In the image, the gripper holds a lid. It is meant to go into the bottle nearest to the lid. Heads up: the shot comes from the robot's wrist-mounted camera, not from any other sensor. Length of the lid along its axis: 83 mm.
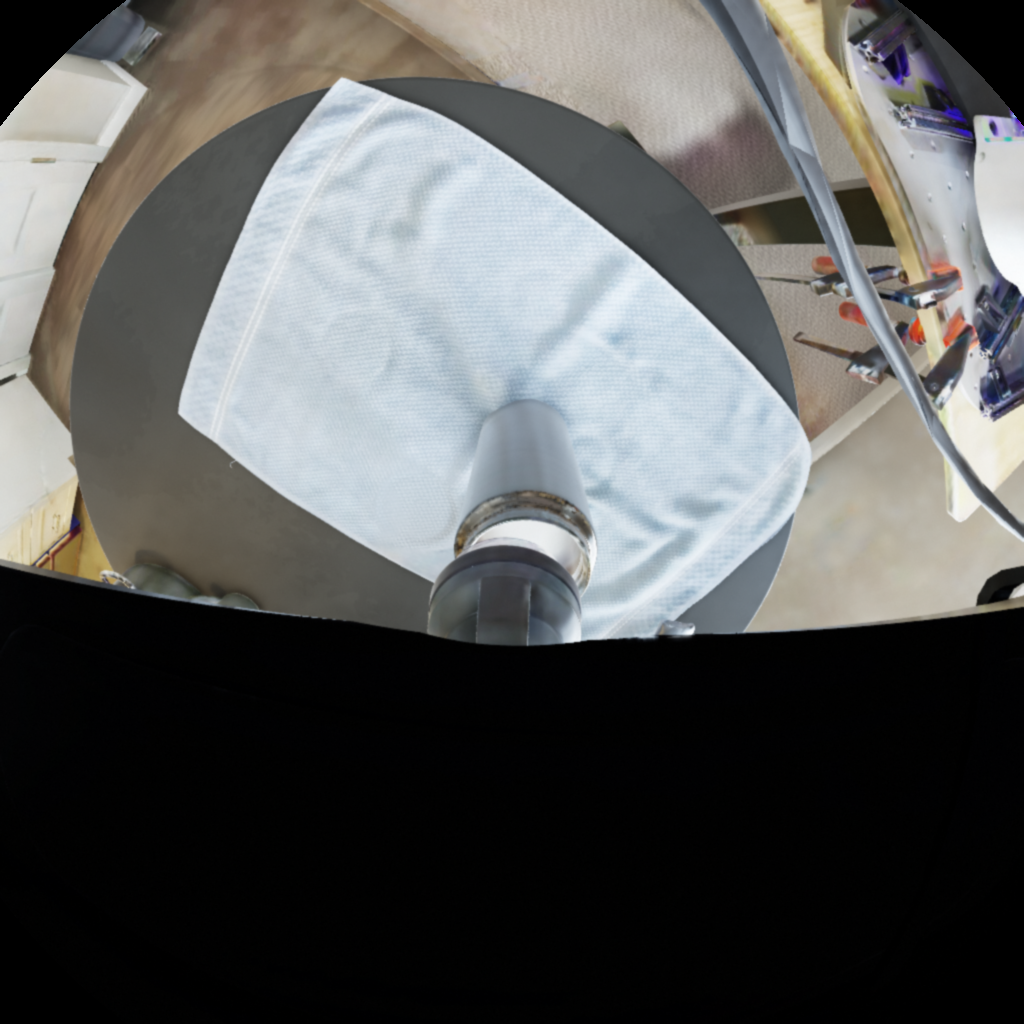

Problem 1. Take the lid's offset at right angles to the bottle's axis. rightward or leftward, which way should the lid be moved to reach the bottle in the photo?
rightward
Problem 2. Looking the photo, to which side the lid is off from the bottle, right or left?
Left
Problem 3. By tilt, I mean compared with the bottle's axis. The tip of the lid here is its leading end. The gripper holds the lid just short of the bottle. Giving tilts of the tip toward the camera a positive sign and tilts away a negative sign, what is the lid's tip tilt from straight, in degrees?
-4.8°
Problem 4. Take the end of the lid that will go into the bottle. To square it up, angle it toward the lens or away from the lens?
Toward the lens
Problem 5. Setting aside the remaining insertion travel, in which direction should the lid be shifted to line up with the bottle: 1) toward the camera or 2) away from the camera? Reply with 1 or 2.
1
